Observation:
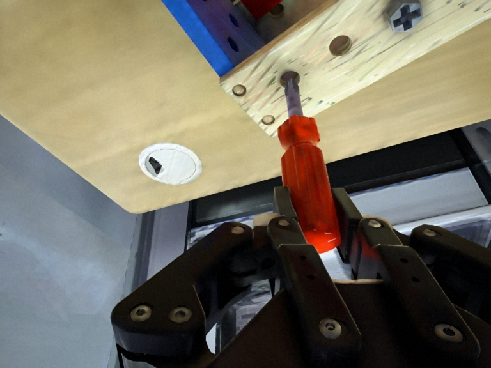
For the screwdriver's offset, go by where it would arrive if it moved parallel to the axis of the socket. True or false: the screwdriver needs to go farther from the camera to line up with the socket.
True

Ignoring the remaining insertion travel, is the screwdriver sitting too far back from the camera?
No.

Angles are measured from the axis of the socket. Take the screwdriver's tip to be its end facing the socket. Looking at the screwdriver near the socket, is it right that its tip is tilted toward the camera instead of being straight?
No

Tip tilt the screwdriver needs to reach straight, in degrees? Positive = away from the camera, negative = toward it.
-3°
